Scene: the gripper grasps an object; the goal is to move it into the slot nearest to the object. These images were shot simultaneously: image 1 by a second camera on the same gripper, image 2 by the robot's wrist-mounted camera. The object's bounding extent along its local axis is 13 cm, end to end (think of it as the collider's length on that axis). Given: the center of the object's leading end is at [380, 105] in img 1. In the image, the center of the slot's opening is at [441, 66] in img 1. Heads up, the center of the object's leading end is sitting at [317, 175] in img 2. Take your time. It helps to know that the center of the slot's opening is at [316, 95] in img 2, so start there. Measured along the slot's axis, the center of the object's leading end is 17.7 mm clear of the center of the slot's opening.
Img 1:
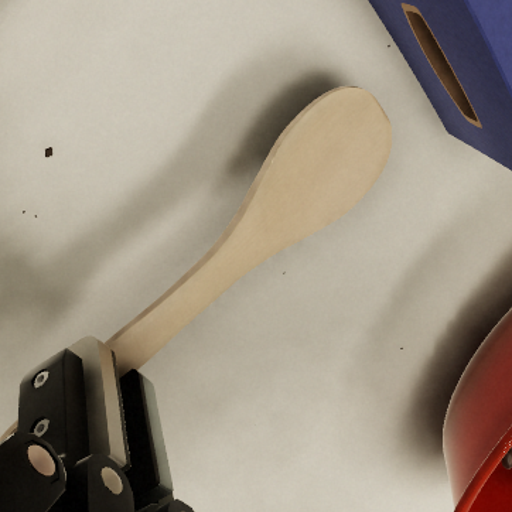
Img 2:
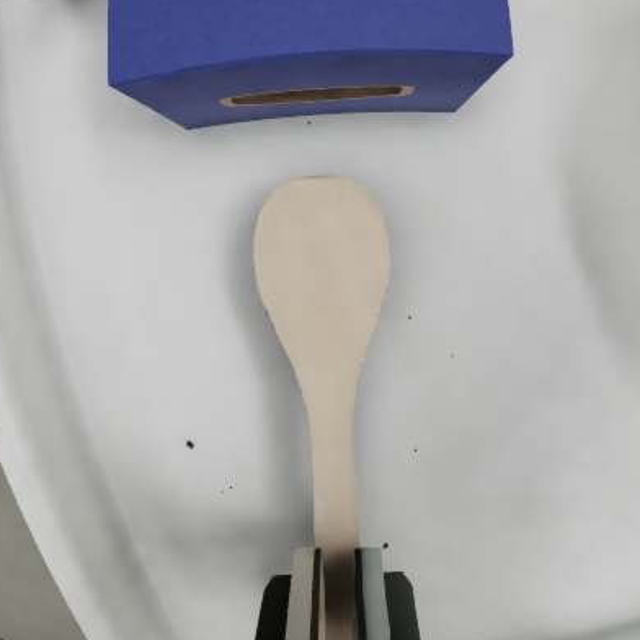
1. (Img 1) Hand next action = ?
Tilt the object's tail end 4° up in the image and 6° away from the camera, pivoting on its leading end. Move the object 3 mm down in the image and 3 mm towards the camera. Then slide it straight in.
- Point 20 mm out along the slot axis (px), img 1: [384, 120]
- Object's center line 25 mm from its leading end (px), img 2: [323, 286]
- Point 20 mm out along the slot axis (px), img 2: [321, 183]
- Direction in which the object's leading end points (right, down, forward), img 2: [-0.05, -0.96, -0.27]
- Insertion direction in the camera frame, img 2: [-0.05, -0.92, -0.39]
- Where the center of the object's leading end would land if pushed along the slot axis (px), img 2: [313, 100]
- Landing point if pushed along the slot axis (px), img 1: [429, 59]
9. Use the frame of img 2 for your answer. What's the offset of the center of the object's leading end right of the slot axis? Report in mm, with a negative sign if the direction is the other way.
-1
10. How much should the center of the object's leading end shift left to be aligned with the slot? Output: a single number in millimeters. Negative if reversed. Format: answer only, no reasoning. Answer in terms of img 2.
-1
